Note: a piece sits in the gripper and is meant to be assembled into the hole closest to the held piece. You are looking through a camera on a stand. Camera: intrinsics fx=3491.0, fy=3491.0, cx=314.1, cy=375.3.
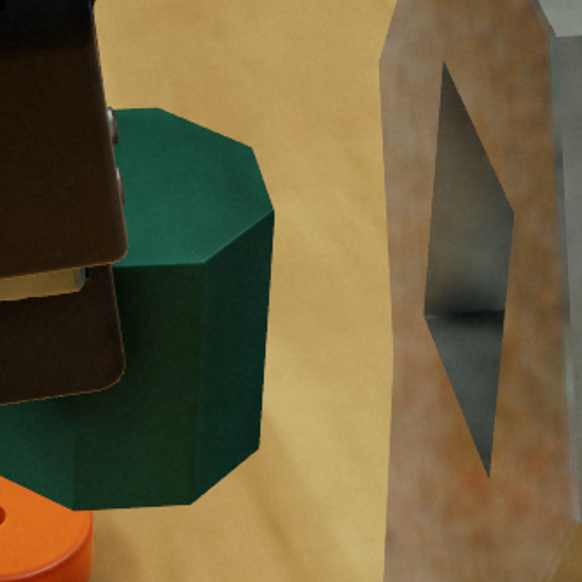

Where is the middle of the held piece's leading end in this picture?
(256, 300)
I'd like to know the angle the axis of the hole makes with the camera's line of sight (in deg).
77°
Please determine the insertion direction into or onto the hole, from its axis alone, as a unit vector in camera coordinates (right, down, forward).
[0.98, -0.07, 0.18]
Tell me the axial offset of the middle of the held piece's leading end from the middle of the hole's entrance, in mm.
29.2 mm
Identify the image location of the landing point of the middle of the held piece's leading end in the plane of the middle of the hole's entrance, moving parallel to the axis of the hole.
(472, 286)
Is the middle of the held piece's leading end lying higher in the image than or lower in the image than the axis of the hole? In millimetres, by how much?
Lower, 2.6 mm
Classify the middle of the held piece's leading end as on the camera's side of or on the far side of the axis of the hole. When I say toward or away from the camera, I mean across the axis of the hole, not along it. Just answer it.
Camera's side
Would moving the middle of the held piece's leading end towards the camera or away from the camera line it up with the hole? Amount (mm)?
Away, 3.0 mm
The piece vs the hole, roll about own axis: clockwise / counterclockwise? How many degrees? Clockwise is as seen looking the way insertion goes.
Clockwise, 2°
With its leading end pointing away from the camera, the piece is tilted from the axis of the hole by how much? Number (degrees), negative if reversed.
0
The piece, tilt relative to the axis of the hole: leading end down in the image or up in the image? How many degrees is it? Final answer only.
0°
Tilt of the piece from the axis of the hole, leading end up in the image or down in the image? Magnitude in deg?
0°
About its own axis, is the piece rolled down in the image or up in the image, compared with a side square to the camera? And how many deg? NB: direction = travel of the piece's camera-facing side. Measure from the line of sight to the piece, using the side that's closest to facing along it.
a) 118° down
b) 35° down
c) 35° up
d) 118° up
b
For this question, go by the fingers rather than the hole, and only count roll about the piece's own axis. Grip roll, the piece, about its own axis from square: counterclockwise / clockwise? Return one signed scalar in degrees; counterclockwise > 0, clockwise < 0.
9
